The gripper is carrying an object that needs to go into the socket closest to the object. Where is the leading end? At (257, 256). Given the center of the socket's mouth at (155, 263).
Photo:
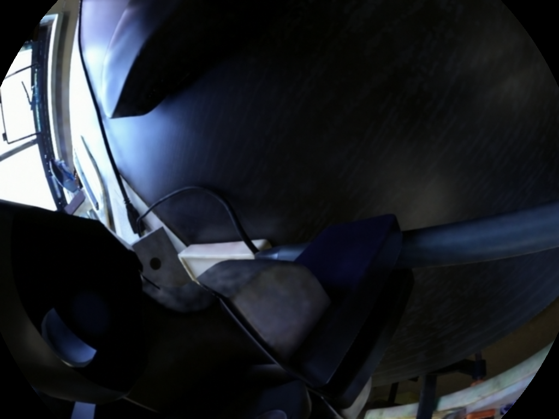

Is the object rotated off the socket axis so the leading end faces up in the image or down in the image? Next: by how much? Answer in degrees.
Up, 3°
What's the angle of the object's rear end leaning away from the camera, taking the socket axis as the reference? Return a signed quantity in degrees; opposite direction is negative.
-15
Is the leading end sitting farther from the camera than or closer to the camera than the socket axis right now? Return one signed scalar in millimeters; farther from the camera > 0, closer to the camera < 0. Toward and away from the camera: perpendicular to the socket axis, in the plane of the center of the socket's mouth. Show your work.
Leading end at (257, 256), socket at (155, 263)
Gap along the axis ≈ 143.5 mm
Pushed straight in, it lands at (155, 263)
Its miss has a component of 0.1 px closer to the camera
Scale that way ≈ 0.9 px/mm
Offset = 0.1 / 0.9 = 0.1 mm
=> -0.1
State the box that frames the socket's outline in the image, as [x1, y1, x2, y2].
[149, 257, 161, 270]
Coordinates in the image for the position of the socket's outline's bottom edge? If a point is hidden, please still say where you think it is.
(156, 270)
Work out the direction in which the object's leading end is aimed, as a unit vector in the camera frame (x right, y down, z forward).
[-0.60, 0.19, 0.78]
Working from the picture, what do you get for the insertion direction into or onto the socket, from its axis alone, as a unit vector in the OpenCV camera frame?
[-0.79, 0.22, 0.58]
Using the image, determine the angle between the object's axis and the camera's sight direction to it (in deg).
31°
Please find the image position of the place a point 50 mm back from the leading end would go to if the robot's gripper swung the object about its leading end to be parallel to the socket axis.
(365, 242)
